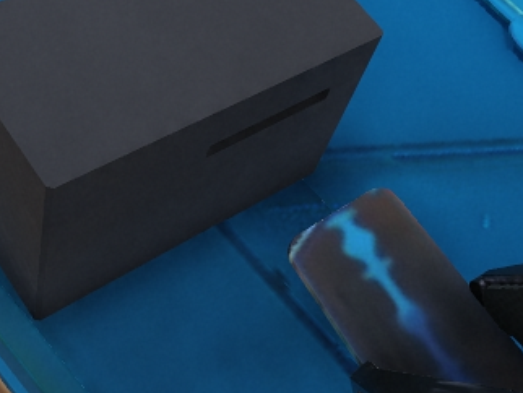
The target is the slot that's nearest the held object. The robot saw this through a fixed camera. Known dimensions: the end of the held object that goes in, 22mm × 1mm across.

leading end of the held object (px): [334, 211]
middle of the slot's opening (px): [270, 121]
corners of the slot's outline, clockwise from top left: [209, 146], [331, 86], [326, 98], [205, 158]
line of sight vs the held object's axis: 81°
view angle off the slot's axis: 69°
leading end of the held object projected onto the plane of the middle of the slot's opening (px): [258, 116]
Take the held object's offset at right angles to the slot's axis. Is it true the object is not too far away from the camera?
Yes
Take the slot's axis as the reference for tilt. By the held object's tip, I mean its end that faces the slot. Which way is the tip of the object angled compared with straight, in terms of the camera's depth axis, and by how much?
Toward the camera, 5°
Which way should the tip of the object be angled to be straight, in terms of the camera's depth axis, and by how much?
Away from the camera, 5°
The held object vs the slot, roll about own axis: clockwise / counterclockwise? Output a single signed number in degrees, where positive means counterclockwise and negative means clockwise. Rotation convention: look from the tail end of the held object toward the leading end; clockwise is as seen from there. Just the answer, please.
1
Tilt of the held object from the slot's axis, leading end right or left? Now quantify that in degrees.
right, 3°
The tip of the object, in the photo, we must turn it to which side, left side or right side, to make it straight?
left
